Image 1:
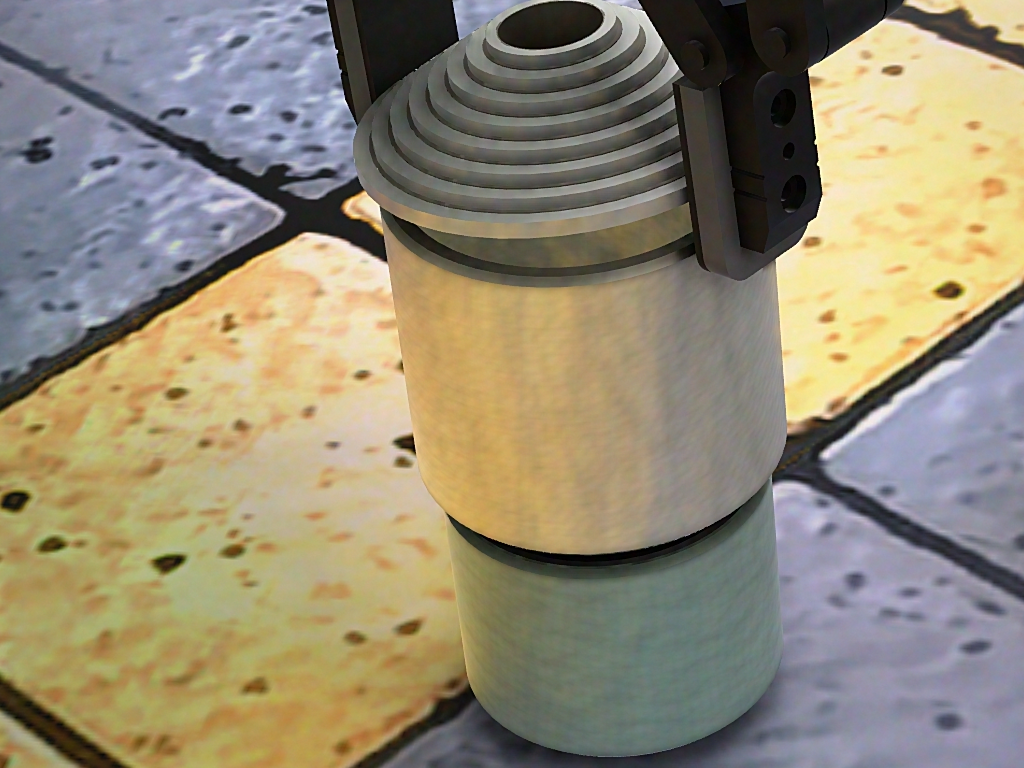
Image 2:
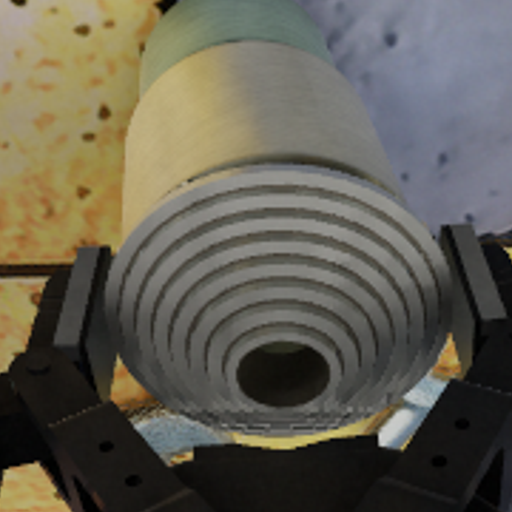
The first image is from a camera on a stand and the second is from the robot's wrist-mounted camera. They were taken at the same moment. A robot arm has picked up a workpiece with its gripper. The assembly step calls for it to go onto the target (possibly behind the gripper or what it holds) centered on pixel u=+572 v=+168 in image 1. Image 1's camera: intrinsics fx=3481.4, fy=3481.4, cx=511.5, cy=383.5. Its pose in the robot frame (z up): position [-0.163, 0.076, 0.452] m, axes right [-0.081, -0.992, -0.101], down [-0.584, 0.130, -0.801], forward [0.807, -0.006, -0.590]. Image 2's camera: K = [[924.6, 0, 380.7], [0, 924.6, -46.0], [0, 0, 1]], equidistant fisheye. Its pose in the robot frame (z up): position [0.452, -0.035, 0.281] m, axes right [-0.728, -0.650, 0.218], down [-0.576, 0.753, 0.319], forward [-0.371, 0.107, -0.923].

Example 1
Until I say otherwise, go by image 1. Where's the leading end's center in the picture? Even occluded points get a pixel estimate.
(567, 132)
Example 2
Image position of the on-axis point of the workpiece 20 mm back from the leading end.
(551, 30)
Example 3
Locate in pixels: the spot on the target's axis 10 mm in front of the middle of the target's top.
(567, 120)
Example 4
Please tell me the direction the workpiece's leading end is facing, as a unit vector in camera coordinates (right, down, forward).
[0.15, 0.84, 0.52]
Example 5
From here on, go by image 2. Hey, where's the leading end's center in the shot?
(279, 310)
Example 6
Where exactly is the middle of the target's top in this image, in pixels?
(276, 288)
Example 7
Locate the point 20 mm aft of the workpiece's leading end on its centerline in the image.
(283, 372)
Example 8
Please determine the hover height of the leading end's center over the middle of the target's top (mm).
7.5 mm
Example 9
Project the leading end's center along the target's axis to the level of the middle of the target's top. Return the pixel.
(275, 288)
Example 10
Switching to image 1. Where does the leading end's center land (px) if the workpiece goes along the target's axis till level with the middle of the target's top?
(571, 168)
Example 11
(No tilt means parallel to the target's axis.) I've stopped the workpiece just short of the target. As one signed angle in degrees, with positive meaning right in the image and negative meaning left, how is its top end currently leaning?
-3°
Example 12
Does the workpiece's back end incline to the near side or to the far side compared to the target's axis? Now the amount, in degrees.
far side, 5 degrees
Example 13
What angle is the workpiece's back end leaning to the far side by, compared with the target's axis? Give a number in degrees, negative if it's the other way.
5
